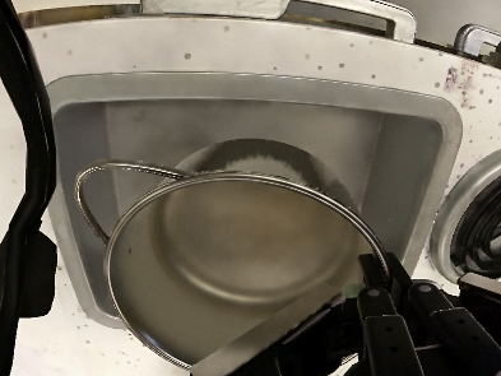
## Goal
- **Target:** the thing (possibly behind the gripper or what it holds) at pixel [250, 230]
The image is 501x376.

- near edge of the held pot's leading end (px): [245, 144]
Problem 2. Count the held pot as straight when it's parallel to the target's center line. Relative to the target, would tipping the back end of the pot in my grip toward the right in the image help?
Yes
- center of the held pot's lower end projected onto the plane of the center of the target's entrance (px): [254, 221]
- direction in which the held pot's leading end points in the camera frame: [-0.05, -0.55, 0.83]
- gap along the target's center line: 8.9 mm
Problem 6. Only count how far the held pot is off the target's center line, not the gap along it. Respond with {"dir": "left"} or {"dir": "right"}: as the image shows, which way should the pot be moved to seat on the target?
{"dir": "left"}
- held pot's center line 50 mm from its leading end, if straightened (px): [266, 292]
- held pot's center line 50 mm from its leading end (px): [246, 291]
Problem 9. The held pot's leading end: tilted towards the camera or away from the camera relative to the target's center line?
away
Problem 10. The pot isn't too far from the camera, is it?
No, it isn't.
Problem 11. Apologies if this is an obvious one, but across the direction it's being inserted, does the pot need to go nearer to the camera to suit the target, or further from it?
further
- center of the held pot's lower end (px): [255, 230]
